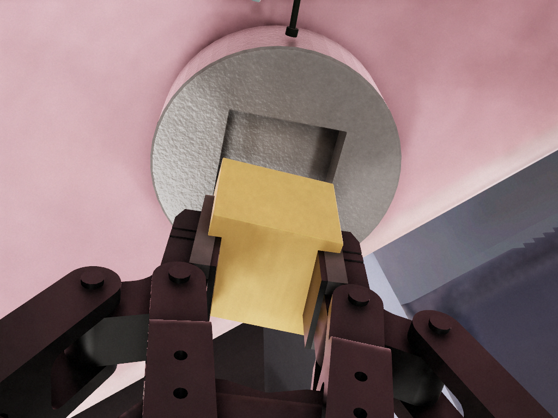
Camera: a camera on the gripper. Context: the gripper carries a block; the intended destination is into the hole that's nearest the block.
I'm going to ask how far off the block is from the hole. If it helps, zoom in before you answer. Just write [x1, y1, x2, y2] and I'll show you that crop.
[170, 10, 460, 300]
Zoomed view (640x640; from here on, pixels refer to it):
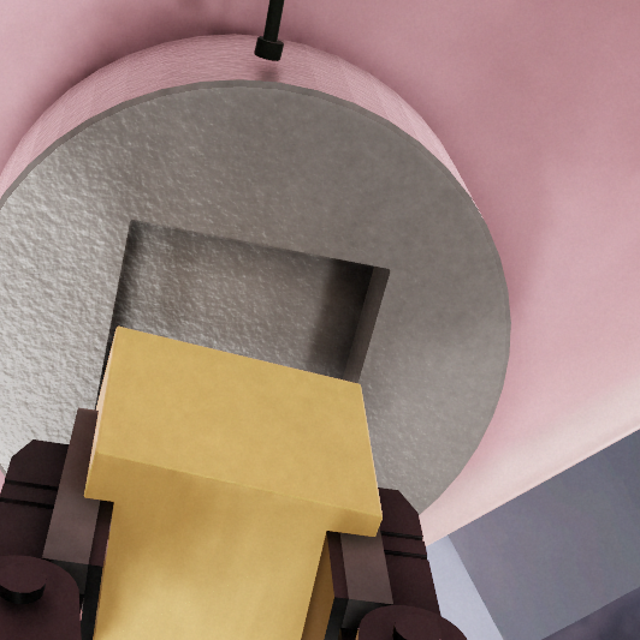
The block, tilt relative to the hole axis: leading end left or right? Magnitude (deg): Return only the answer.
2° right
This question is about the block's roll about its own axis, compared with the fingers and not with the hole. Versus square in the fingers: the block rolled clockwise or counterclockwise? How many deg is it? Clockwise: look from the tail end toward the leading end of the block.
6° clockwise
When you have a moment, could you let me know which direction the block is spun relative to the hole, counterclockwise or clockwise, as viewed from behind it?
Clockwise
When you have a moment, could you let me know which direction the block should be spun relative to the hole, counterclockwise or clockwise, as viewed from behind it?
Counterclockwise
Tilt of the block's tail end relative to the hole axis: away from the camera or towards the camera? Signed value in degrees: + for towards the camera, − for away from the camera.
-1
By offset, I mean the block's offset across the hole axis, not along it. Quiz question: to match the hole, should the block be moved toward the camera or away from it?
Toward it
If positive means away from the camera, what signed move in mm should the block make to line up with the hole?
-3.4 mm
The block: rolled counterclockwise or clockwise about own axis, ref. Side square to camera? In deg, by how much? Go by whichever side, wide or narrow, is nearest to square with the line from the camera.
13° clockwise
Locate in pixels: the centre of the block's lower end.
x=210, y=453
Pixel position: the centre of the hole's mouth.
x=235, y=357
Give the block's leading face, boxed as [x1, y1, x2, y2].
[68, 324, 361, 569]
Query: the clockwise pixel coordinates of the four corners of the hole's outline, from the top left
x=130, y=219, x=391, y=269, x=329, y=481, x=88, y=439
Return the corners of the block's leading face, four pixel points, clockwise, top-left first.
x=117, y=324, x=361, y=383, x=295, y=569, x=68, y=519
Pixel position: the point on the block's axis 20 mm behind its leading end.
x=208, y=533
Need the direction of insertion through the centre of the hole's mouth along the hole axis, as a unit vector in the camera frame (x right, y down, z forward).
[-0.04, -0.49, 0.87]
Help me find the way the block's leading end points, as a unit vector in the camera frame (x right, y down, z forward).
[0.00, -0.51, 0.86]
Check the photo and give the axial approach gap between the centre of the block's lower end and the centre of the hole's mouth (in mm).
23.8
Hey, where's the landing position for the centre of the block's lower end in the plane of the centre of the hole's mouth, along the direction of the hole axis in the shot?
x=208, y=378
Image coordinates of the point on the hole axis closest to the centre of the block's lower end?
x=240, y=430
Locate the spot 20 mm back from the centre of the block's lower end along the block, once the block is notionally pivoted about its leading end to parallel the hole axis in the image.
x=213, y=530
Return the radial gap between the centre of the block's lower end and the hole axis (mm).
5.6
